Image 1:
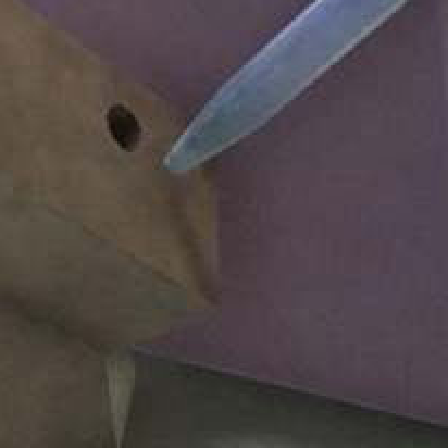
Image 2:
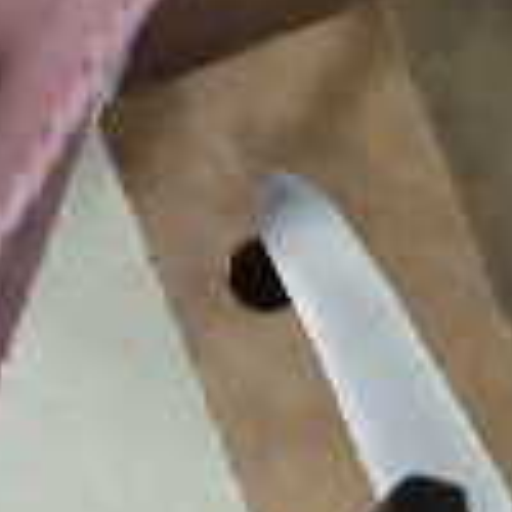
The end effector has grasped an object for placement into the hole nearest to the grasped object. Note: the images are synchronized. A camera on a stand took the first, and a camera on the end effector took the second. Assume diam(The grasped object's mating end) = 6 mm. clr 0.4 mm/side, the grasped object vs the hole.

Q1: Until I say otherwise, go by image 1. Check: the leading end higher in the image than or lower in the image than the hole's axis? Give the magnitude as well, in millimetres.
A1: 7.0 mm lower
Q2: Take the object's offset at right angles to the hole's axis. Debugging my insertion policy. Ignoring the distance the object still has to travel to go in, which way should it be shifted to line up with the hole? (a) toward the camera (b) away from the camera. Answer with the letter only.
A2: a
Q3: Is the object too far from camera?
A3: Yes
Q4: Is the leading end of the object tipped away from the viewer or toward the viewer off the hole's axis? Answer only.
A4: away
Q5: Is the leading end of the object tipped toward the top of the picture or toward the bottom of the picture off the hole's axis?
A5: down
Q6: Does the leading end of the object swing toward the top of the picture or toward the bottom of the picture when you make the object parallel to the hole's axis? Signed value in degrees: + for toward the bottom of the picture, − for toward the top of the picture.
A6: -13
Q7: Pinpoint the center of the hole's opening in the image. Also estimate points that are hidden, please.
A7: (124, 128)
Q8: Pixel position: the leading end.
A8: (174, 164)
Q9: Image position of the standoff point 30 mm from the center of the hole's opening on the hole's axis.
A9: (326, 26)
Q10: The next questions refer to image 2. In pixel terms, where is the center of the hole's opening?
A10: (264, 272)
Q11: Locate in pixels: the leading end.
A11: (277, 187)
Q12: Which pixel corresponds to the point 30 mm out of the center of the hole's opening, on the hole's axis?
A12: (265, 259)
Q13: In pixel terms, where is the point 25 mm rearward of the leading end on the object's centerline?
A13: (316, 263)
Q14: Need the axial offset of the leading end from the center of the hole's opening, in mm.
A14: 2.9
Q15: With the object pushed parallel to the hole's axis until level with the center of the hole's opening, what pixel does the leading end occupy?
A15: (277, 189)
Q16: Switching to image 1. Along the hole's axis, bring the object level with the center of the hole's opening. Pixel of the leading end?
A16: (157, 173)
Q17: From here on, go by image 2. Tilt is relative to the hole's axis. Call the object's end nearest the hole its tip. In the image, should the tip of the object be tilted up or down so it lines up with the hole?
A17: down
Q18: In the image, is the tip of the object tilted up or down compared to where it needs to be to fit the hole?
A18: up
